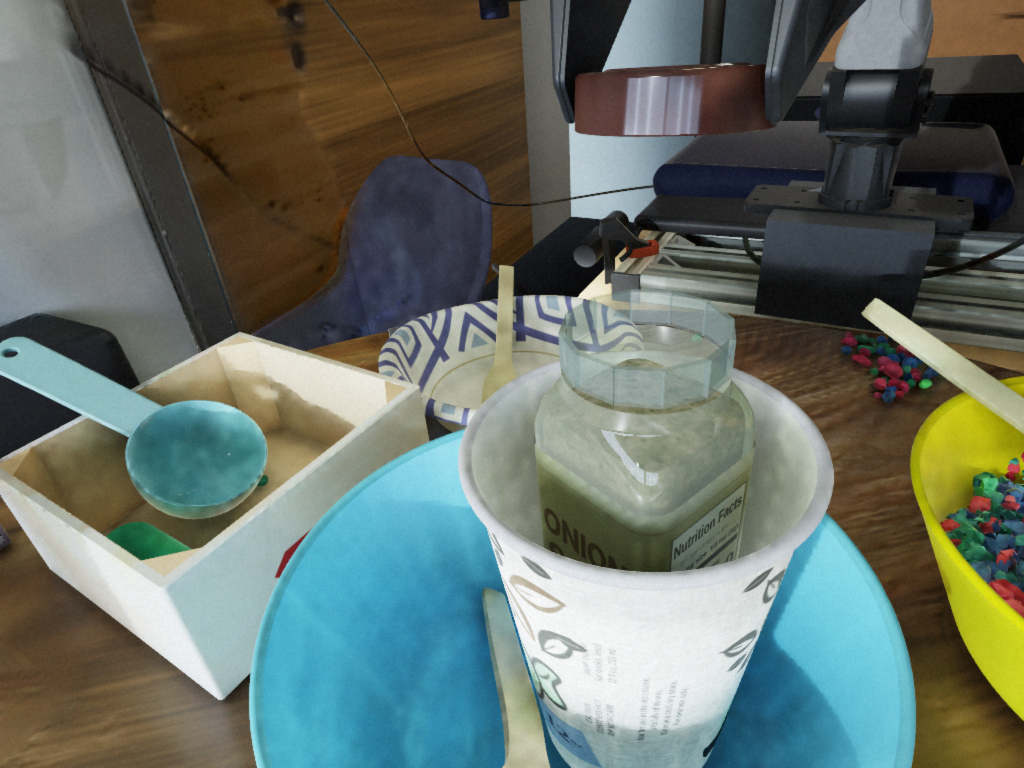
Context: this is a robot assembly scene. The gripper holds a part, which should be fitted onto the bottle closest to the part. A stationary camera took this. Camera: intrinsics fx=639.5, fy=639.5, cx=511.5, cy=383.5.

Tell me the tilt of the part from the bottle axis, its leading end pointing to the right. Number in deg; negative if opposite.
-1
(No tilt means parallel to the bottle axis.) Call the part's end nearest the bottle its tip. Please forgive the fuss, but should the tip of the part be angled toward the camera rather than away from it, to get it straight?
No
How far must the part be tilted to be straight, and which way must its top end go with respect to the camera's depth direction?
7 degrees, top end toward the camera
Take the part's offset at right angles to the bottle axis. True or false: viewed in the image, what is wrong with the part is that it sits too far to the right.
True
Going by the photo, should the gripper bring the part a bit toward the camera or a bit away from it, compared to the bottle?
A bit toward the camera, 28.4 mm.
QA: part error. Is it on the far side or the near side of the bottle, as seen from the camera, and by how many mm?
Far side, 28.4 mm
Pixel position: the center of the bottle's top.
[645, 325]
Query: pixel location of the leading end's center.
[672, 127]
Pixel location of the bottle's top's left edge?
[559, 323]
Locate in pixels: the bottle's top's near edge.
[642, 371]
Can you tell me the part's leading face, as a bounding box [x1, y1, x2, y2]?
[574, 120, 777, 137]
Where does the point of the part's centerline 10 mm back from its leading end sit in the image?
[675, 79]
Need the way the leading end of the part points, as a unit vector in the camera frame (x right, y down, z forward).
[0.04, 0.90, 0.43]
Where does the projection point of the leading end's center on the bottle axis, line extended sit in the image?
[651, 160]
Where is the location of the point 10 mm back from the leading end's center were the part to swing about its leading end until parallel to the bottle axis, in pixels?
[675, 79]
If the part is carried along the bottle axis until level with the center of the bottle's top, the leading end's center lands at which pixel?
[665, 274]
